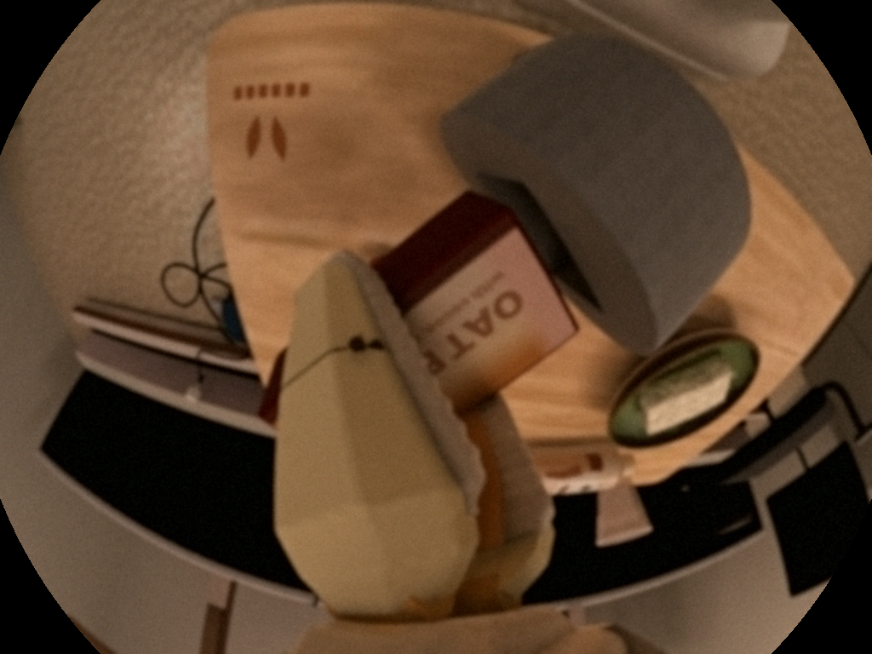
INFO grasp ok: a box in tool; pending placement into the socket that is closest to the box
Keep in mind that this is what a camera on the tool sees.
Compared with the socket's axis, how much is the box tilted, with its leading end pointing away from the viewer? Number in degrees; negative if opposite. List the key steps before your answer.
If it were straight, the box would be seen about 81° from end-on
It's seen about 80° from end-on
Its back end leans 81 - 80 = 1° toward the viewer, so its leading end points away from the viewer
Answer: +1

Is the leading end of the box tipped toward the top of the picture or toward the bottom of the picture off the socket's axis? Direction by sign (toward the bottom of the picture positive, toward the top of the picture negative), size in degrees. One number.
+4

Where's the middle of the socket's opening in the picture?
(541, 240)

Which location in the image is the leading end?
(526, 256)

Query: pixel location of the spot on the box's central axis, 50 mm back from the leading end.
(427, 333)

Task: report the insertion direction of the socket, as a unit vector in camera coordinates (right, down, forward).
[0.73, -0.65, -0.20]

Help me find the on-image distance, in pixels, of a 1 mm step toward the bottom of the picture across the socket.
2.6

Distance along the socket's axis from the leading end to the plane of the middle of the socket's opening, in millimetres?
8.5 mm

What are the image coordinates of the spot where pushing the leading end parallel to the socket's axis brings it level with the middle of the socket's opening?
(542, 242)

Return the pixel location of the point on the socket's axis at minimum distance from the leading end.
(526, 254)

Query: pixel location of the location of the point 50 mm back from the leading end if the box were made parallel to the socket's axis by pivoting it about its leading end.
(433, 339)
